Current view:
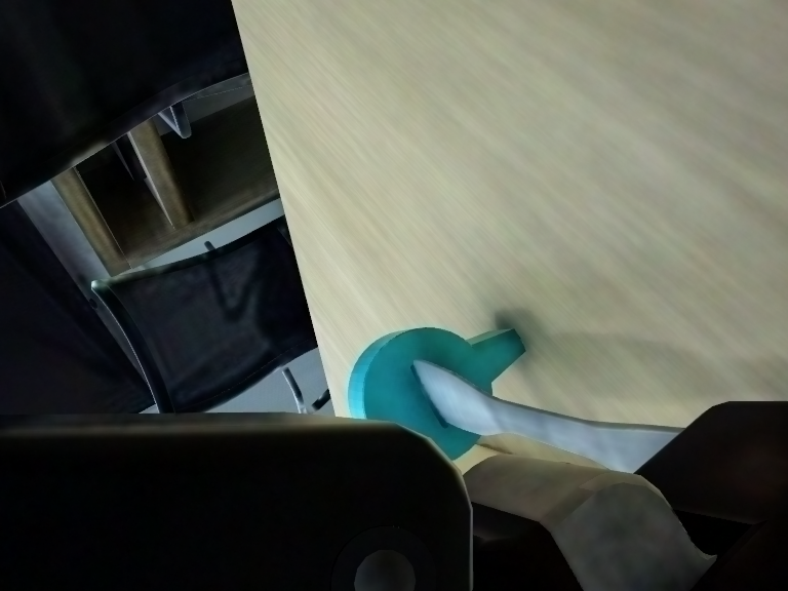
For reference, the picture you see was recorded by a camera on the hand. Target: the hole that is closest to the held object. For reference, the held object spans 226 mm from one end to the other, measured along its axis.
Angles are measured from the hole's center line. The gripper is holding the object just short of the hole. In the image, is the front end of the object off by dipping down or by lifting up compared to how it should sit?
up
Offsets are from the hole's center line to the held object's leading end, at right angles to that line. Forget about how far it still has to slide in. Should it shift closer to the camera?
No
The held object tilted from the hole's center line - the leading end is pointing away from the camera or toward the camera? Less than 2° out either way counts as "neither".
neither
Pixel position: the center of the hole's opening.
(429, 396)
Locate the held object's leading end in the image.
(425, 388)
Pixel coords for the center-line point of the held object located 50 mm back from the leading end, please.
(488, 406)
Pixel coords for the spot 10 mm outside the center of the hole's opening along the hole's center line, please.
(440, 398)
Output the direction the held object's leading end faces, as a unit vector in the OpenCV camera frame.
[-0.27, 0.04, 0.96]
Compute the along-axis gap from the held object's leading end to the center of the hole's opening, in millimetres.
3 mm
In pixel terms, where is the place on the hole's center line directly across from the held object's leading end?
(432, 396)
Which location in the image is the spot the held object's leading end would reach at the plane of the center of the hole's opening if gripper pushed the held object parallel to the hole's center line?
(422, 387)
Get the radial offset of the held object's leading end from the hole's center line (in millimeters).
4 mm
